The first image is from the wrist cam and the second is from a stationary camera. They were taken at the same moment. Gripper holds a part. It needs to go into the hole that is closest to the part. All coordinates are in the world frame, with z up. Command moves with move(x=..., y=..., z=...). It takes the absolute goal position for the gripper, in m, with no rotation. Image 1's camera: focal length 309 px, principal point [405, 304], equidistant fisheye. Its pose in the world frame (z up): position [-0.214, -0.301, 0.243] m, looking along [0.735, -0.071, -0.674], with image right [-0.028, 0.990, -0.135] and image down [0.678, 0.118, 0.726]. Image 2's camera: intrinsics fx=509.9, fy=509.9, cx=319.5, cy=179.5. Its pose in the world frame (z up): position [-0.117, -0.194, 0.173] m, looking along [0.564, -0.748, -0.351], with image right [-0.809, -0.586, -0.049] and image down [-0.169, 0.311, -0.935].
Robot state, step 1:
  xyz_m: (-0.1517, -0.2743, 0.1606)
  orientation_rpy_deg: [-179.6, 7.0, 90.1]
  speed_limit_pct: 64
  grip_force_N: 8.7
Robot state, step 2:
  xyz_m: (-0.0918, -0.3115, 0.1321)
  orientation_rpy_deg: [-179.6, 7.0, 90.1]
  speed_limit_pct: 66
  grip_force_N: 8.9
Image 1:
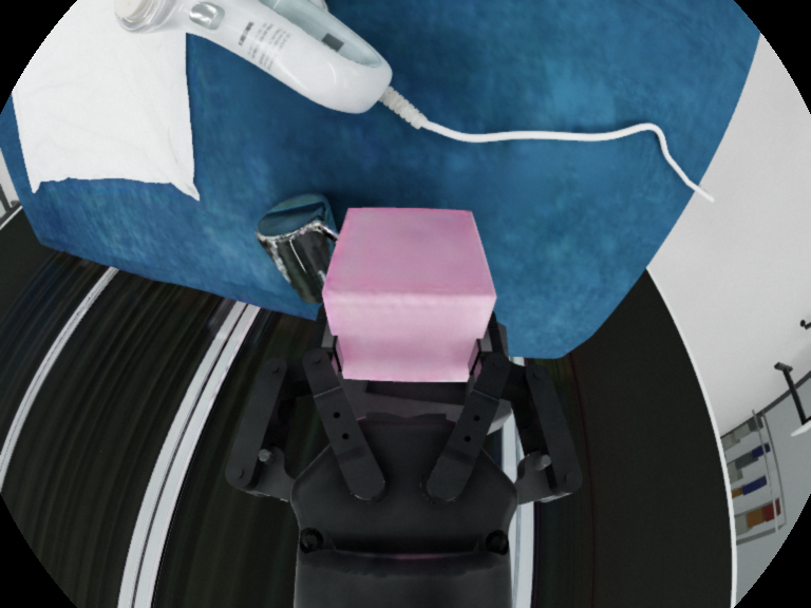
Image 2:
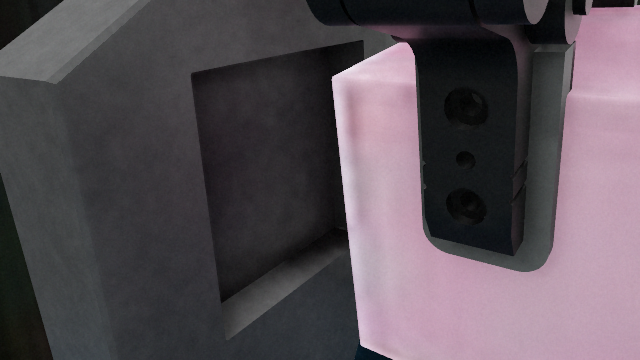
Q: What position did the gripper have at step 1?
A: (-0.1517, -0.2743, 0.1606)

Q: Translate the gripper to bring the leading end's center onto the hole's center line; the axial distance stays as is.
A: move(x=-0.0918, y=-0.3007, z=0.1273)

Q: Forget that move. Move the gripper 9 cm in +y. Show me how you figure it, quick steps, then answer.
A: Now at (-0.0918, -0.3115, 0.1321)
Move by (0.0000, 0.0900, 0.0000)
x: -0.0918 + 0.0000 = -0.0918
y: -0.3115 + 0.0900 = -0.2215
z: 0.1321 + 0.0000 = 0.1321
Answer: move(x=-0.0918, y=-0.2215, z=0.1321)
